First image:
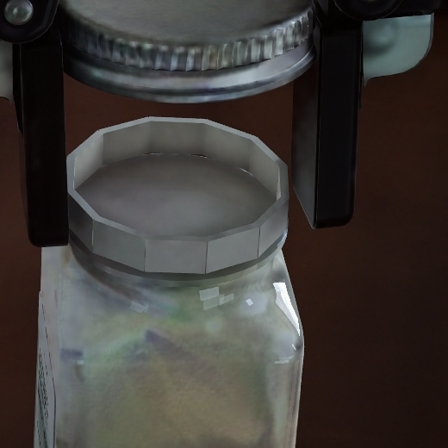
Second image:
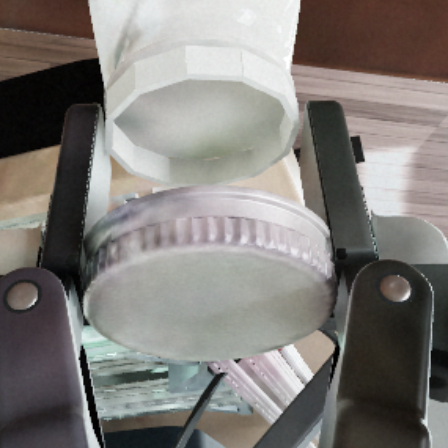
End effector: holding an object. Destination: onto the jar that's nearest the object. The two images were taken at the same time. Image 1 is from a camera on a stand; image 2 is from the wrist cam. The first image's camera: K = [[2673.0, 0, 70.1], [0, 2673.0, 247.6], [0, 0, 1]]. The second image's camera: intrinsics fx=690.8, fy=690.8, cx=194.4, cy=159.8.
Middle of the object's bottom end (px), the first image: [182, 44]
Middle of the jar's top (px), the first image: [177, 176]
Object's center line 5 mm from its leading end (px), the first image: [183, 16]
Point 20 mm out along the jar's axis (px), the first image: [182, 75]
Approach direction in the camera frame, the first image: [-0.02, 0.82, 0.57]
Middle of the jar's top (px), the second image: [201, 137]
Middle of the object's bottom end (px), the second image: [207, 258]
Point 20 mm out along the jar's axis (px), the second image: [207, 228]
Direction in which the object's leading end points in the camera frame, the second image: [-0.03, -0.78, 0.63]
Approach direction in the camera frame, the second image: [-0.04, -0.83, 0.55]
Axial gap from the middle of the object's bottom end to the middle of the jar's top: 26 mm
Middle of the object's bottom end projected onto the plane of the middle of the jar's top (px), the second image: [200, 138]
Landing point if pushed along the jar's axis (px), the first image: [175, 177]
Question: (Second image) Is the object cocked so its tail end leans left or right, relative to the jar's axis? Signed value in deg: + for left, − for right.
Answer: 0
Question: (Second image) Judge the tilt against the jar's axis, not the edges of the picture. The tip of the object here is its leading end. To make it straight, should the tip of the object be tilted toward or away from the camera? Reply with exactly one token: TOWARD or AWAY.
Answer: TOWARD
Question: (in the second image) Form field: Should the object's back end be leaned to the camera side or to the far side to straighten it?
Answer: The back end should be leaned 5° to the far side.
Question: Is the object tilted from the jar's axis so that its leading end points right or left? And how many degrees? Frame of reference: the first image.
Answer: Right, 1 degree
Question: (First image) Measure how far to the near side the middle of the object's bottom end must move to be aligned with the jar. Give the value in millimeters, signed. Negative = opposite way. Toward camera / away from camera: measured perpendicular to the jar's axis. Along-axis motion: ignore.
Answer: 0
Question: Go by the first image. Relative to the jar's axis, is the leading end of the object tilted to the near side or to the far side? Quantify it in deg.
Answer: Near side, 5 degrees
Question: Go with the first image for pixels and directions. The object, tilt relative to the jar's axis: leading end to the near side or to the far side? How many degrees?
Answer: Near side, 5 degrees
